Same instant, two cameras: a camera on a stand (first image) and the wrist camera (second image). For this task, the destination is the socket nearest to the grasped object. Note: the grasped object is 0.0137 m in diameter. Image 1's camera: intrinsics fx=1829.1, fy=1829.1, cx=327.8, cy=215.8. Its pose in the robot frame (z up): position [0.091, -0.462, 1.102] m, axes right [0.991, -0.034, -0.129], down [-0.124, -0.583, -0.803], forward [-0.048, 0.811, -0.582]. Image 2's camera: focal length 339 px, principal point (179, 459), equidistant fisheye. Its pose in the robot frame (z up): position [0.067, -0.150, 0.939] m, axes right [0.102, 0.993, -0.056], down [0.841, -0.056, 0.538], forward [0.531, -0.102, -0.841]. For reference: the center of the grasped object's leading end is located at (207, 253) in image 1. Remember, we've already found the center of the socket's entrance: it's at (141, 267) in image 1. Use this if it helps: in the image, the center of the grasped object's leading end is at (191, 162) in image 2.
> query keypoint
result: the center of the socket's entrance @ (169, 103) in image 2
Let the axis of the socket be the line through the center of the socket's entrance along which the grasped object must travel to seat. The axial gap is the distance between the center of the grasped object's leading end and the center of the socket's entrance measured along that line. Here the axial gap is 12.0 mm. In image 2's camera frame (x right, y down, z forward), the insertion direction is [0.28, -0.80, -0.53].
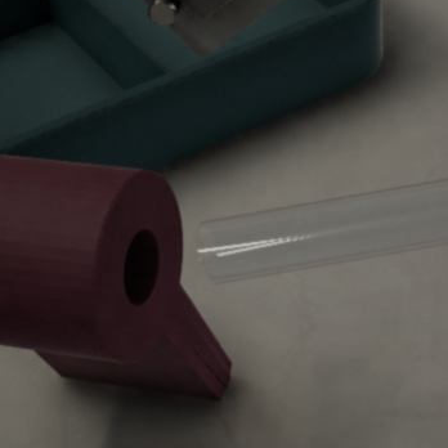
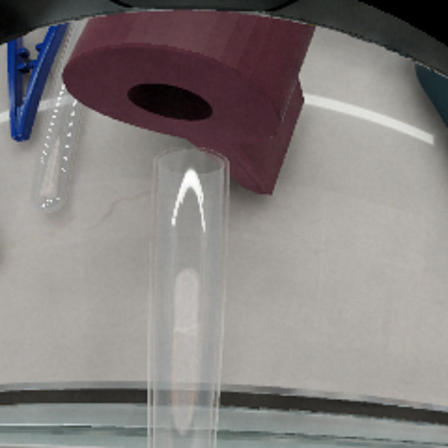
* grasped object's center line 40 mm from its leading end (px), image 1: (388, 221)
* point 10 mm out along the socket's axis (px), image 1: (184, 272)
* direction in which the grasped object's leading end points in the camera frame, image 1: [-0.96, 0.17, 0.23]
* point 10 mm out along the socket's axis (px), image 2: (154, 144)
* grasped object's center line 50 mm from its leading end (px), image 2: (182, 416)
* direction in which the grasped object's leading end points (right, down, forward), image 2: [0.03, -0.91, -0.41]
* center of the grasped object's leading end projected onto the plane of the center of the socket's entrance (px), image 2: (209, 112)
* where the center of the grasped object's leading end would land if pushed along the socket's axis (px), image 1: (156, 247)

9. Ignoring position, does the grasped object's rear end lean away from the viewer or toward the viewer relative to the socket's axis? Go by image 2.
toward

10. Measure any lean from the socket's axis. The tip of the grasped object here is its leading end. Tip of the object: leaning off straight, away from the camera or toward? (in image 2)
Away

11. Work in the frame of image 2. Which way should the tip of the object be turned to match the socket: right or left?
Right

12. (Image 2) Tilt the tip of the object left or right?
Right

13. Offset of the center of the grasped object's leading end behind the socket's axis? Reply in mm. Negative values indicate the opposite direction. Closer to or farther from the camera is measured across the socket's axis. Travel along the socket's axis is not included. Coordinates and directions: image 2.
-0.9

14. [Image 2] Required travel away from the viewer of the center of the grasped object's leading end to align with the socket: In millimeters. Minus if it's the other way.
0.9

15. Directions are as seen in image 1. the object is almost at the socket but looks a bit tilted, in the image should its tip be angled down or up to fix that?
its tip should be angled up.

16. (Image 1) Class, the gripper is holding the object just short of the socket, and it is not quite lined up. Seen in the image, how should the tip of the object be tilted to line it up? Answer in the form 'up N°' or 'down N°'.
up 16.1°
